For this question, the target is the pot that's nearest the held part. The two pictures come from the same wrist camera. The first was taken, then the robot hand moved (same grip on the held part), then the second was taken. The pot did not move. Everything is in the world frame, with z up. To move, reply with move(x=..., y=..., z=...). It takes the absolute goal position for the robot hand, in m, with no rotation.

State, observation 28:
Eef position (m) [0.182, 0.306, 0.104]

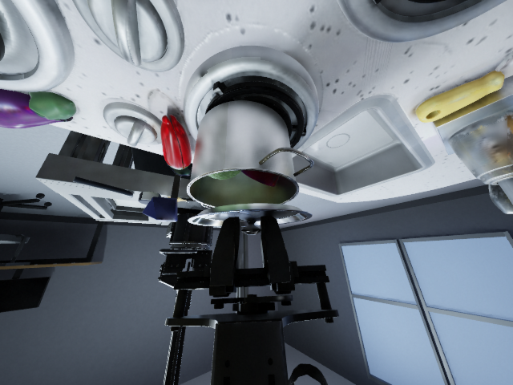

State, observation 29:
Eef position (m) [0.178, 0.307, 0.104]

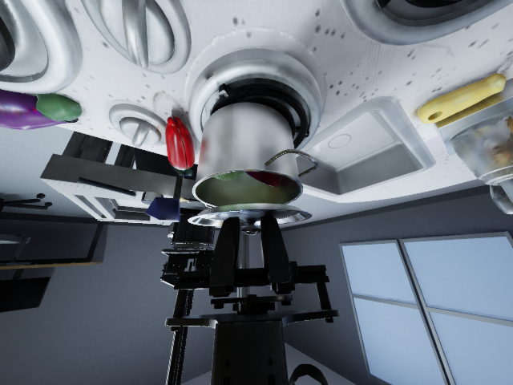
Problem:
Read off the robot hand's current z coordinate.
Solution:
0.104 m
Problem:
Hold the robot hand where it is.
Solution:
move(x=0.178, y=0.307, z=0.104)
